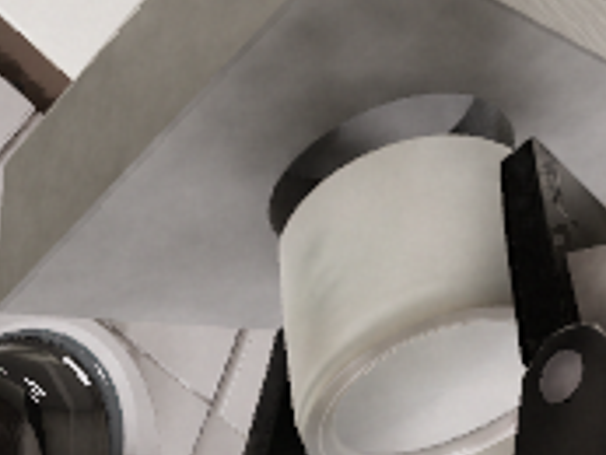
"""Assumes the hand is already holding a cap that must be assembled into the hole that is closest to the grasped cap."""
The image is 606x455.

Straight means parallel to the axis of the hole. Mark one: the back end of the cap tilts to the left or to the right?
left
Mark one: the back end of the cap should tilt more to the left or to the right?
right
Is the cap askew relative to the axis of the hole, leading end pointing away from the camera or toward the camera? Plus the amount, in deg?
7° away
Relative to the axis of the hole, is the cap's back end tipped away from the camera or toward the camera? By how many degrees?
7° toward
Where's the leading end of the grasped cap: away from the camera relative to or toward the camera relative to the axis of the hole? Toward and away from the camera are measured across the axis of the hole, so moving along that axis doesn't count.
Toward
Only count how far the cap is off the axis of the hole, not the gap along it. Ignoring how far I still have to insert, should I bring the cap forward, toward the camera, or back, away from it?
I should bring it back.
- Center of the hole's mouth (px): (399, 180)
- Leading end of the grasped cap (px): (417, 226)
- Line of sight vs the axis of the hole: 60°
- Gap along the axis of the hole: 10 mm
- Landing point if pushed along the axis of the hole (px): (398, 174)
